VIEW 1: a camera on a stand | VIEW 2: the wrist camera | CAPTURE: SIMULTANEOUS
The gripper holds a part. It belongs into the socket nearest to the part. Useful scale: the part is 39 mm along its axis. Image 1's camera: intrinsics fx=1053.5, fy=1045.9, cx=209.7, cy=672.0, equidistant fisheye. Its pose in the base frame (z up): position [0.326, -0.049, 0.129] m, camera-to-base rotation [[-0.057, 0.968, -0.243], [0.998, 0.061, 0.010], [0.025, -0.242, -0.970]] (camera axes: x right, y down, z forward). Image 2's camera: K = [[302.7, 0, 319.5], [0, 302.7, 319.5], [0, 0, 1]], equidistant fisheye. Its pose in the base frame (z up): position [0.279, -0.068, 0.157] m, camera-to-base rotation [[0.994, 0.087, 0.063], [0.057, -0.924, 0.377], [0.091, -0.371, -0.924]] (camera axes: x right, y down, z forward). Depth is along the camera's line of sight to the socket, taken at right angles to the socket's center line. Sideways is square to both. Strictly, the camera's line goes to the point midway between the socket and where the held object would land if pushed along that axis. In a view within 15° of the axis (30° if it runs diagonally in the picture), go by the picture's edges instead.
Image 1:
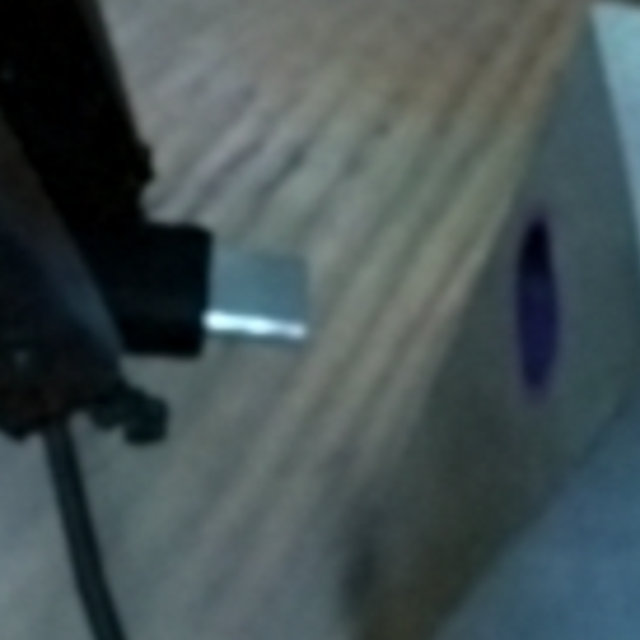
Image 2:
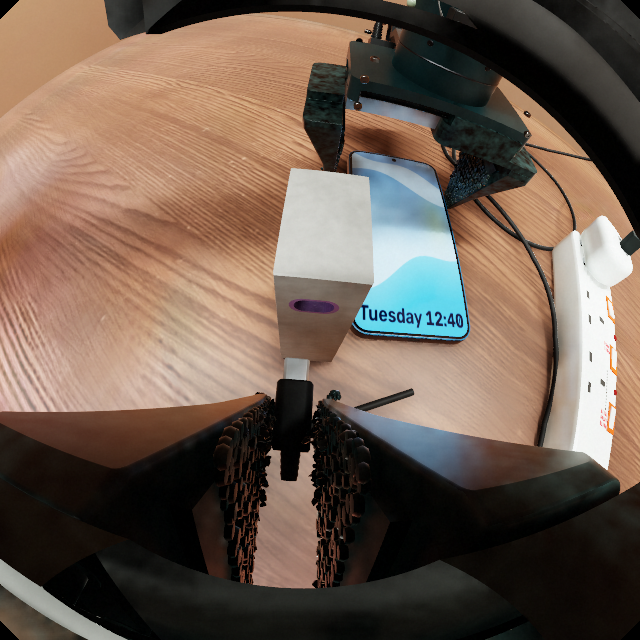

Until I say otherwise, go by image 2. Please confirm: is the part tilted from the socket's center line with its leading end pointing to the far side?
Yes

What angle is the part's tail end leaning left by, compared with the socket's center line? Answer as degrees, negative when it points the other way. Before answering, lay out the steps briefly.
Leading end at [297, 359]
30 mm back along its center line: [290, 451]
If it were straight, that would be at [290, 451]
The difference has a component of 0.6 px right
At about 3.27 px/mm, that's 0.6 / 3.27 = 0.2 mm
Its tail end leans asin(0.2 / 30) = 0° that way
Answer: 0

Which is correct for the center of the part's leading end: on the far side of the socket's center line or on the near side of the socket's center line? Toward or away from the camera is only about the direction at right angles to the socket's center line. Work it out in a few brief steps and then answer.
Image 2: leading end at [297, 359], socket at [313, 306]
Image 1: leading end at [307, 302], socket at [535, 302]
Let g be the gap along the axis, d the offset away from image 2's camera, and s the offset to the right in image 2
s ≈ -4.1 mm
In image 2 it looks 17.5 mm out along the axis: 0.91 g + 0.42 d + 0.01 s = 17.5
In image 1 it looks 2.0 mm across the axis (down is positive): 0.6 d + 0.8 s = 2.0
Solving: g = 15.2 mm, d = 8.8 mm
Answer: Far side

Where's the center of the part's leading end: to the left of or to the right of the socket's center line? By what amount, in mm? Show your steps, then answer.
Leading end at [297, 359], socket at [313, 306]
Gap along the axis ≈ 15.3 mm
Pushed straight in, it lands at [300, 316]
Its miss has a component of 12.2 px left
Scale that way ≈ 3.01 px/mm
Offset = 12.2 / 3.01 = 4.1 mm
Answer: Left, 4.1 mm
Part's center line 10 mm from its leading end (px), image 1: [177, 289]
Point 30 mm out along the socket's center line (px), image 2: [307, 401]
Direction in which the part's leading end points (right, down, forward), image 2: [0.05, -0.90, 0.44]
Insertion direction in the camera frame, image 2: [0.06, -0.92, 0.38]
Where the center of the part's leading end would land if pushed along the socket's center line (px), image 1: [499, 322]

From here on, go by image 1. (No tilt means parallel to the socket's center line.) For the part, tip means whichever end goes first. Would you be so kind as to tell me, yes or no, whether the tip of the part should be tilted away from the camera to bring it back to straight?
No

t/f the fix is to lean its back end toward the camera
false
